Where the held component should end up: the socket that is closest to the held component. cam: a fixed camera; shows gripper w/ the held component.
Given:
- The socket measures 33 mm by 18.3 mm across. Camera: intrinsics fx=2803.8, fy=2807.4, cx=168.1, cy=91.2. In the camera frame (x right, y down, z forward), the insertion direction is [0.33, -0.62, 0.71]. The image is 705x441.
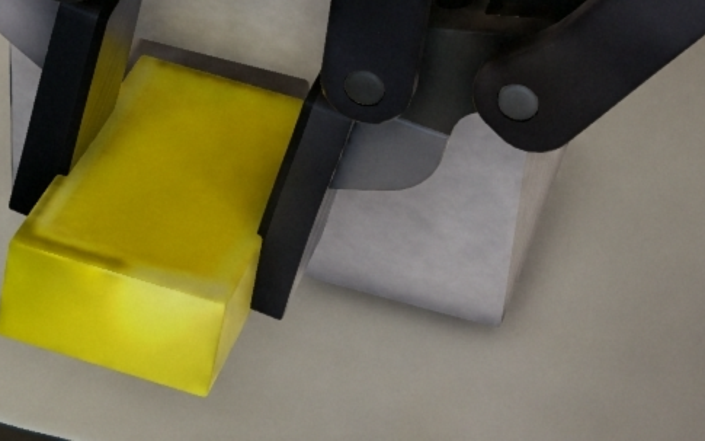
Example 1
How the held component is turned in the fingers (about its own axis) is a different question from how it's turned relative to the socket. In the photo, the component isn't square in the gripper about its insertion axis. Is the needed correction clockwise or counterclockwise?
Clockwise
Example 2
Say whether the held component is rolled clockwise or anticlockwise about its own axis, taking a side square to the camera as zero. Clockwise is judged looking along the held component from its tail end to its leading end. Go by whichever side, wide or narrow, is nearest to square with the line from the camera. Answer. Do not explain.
anticlockwise
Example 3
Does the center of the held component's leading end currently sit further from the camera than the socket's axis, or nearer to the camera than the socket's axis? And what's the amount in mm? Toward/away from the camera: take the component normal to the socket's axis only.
nearer, 2.4 mm
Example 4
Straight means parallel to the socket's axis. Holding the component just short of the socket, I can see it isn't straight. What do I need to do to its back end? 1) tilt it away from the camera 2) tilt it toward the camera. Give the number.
1
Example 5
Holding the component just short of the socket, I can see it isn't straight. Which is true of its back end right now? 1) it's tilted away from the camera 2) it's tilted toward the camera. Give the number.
2
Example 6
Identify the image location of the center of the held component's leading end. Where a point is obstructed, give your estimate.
(228, 122)
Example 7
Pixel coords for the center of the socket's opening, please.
(200, 100)
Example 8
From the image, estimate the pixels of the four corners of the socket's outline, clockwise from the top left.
(96, 27), (309, 80), (302, 173), (95, 119)
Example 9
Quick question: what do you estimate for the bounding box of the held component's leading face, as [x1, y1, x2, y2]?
[126, 52, 333, 192]
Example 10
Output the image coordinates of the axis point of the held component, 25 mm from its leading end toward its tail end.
(182, 198)
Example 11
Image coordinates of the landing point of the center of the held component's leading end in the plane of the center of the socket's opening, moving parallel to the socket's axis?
(236, 106)
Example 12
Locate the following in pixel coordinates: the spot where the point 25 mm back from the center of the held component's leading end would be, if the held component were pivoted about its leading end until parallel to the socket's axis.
(171, 233)
